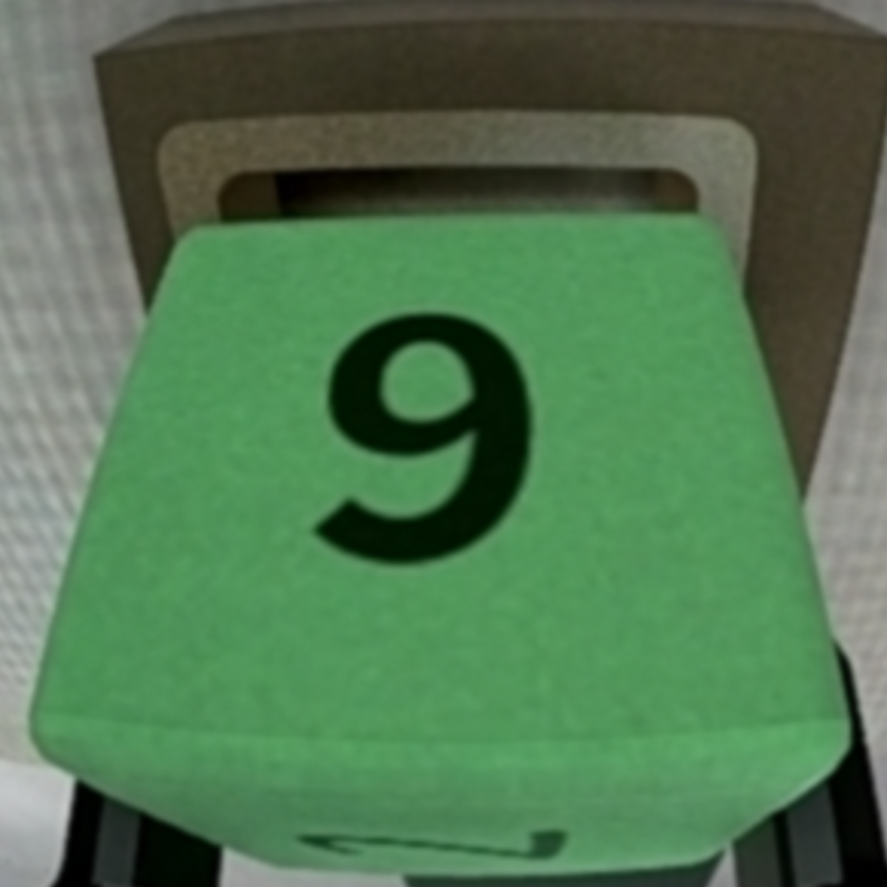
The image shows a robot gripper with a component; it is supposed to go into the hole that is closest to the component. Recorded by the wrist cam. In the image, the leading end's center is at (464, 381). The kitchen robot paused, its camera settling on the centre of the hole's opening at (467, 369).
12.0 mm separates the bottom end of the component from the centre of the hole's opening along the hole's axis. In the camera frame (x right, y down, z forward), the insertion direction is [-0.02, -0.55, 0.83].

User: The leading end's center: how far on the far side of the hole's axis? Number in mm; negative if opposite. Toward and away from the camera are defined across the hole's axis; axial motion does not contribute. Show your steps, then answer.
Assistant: Leading end at (464, 381), hole at (467, 369)
Gap along the axis ≈ 12.0 mm
Pushed straight in, it lands at (466, 342)
Its miss has a component of 26.8 px closer to the camera
Scale that way ≈ 4.91 px/mm
Offset = 26.8 / 4.91 = 5.5 mm
Final answer: -5.5

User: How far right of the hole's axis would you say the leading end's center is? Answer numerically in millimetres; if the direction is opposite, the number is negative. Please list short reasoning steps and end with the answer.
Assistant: Leading end at (464, 381), hole at (467, 369)
Gap along the axis ≈ 12.0 mm
Pushed straight in, it lands at (466, 342)
Its miss has a component of 2.0 px left
Scale that way ≈ 5.79 px/mm
Offset = 2.0 / 5.79 = 0.3 mm
Final answer: -0.3

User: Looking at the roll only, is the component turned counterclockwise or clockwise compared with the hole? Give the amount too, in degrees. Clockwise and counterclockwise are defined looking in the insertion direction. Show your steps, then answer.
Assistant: Across its leading end, its midline runs from (245, 387) to (691, 374)
Matched to the hole, that would run from (244, 384) to (690, 377)
So it's rolled about 1° counterclockwise
Final answer: 1° counterclockwise

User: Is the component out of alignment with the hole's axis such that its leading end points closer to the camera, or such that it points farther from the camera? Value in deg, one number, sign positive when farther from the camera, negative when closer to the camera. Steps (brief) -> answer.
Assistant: Leading end at (464, 381)
50 mm back along its center line: (460, 686)
If it were straight, that would be at (456, 632)
The difference has a component of 67.0 px farther from the camera
At about 4.95 px/mm, that's 67.0 / 4.95 = 13.5 mm
Its rear end leans asin(13.5 / 50) = 16° that way, so its leading end points closer to the camera
Final answer: -16
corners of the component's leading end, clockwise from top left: (182, 222), (726, 199), (664, 491), (293, 501)
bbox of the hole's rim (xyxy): [214, 160, 709, 527]
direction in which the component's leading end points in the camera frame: [-0.02, -0.76, 0.65]
